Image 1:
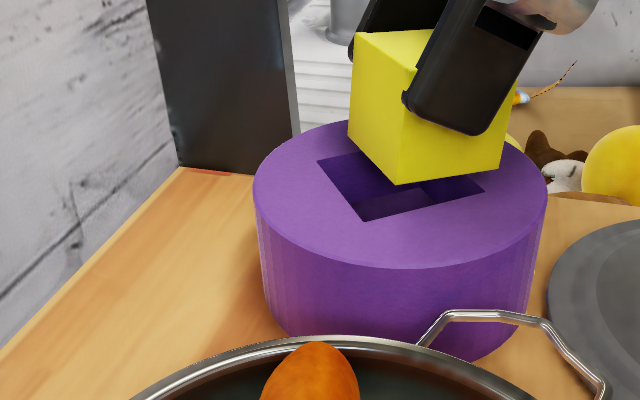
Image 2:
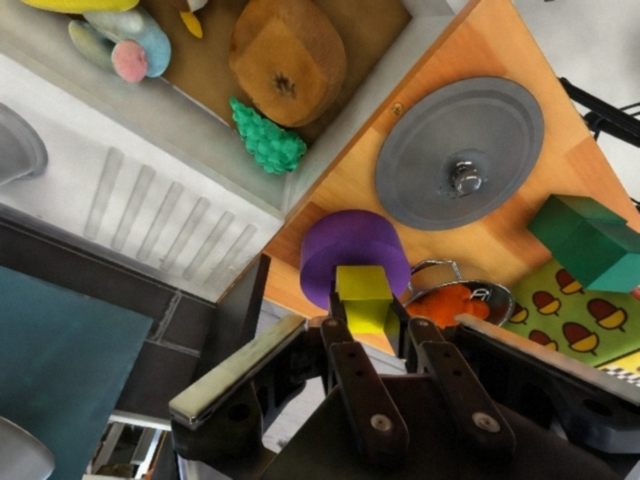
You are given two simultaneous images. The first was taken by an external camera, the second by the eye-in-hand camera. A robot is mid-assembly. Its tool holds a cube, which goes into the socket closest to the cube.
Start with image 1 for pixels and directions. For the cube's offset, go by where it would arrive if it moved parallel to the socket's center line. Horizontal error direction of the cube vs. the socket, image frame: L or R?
R

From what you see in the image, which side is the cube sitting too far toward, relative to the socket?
The right

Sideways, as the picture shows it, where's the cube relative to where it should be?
Too far right

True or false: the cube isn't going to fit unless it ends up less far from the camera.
True

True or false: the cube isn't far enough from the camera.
False

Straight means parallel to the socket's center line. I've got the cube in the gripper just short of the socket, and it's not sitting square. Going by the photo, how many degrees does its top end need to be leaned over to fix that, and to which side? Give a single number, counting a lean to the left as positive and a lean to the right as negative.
4°

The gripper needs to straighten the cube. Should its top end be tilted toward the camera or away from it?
toward

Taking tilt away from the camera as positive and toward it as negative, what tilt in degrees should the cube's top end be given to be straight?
-2°

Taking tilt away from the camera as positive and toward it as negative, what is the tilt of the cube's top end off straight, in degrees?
+2°
